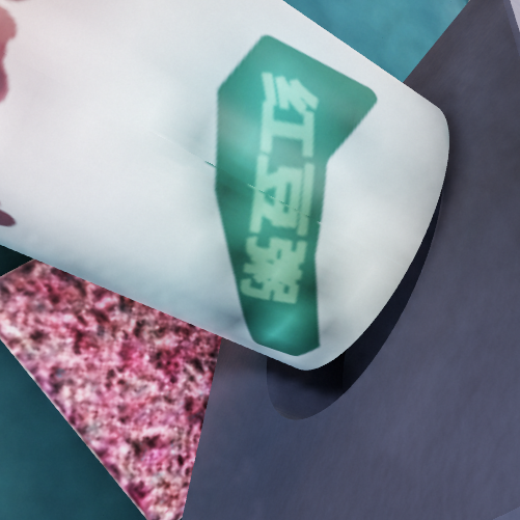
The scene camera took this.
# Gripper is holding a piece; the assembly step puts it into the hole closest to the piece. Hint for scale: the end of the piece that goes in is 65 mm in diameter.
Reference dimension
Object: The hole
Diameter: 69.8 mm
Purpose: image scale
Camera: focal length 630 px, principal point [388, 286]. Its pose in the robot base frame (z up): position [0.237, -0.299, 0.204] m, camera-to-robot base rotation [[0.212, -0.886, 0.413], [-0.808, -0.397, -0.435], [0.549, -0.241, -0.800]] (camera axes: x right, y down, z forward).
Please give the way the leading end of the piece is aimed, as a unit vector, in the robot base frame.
[-0.02, -1.00, 0.01]
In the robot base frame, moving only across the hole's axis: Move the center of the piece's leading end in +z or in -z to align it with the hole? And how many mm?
3.5 mm -z
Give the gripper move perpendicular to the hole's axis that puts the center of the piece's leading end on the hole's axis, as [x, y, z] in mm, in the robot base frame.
[-7.4, 0.0, -3.5]
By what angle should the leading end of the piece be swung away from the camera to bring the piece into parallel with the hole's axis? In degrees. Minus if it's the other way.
+1
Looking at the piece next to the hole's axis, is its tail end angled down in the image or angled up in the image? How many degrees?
1 degree up
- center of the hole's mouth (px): [342, 267]
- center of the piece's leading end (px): [355, 233]
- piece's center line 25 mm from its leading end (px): [254, 179]
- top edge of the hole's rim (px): [413, 127]
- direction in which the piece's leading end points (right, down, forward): [0.81, 0.41, 0.42]
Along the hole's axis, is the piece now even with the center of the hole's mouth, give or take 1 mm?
yes
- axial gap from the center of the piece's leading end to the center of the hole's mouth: 0.9 mm
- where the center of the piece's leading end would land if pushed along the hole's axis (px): [358, 234]
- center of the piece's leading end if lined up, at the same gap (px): [339, 266]
